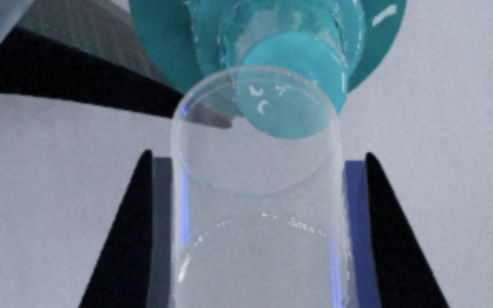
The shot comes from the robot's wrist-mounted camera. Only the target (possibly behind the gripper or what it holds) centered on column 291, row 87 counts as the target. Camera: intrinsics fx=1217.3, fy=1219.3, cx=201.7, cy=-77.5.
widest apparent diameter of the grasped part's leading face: 168 px
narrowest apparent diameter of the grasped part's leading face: 133 px
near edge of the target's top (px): (283, 32)
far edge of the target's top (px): (299, 141)
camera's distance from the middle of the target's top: 15.6 cm
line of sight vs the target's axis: 21°
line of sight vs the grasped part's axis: 39°
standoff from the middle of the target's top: 0.63 cm
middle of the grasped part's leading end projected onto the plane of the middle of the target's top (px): (253, 113)
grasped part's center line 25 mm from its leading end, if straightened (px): (265, 229)
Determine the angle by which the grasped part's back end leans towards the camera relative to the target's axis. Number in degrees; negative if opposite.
-16
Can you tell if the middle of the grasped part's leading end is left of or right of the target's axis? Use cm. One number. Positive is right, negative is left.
-0.54
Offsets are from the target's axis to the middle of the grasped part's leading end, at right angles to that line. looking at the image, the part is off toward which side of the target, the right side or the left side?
the left side
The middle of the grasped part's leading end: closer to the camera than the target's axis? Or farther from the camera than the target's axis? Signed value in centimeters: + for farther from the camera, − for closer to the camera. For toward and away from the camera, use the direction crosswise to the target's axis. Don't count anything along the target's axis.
0.27
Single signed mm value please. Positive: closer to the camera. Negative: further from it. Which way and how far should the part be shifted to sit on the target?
2.7
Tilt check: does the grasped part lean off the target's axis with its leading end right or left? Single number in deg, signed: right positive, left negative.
3
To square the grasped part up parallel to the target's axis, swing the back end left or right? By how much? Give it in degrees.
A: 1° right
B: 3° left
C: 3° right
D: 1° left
C
